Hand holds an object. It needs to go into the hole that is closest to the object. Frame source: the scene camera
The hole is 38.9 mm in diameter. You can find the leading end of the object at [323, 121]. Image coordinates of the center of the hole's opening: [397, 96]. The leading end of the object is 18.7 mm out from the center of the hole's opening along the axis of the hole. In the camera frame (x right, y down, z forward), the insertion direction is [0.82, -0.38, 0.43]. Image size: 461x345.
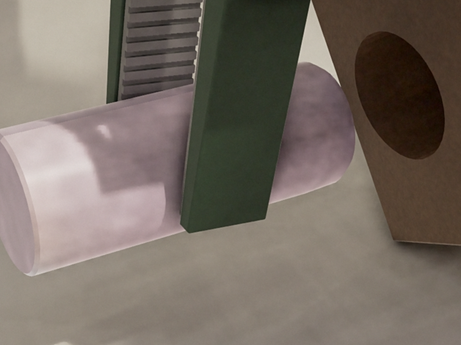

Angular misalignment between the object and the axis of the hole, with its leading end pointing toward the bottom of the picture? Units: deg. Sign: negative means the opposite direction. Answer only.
+8

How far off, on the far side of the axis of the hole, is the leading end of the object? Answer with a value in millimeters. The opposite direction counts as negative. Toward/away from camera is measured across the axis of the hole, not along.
+12

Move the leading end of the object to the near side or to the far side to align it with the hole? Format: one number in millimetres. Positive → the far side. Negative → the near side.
-12

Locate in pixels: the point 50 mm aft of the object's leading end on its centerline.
[168, 162]

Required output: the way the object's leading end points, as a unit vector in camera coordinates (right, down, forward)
[0.86, -0.25, 0.44]

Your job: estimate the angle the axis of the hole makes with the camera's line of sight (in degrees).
56 deg

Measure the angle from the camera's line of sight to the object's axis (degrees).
59 deg

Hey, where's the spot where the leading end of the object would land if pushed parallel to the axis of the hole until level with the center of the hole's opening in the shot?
[373, 98]
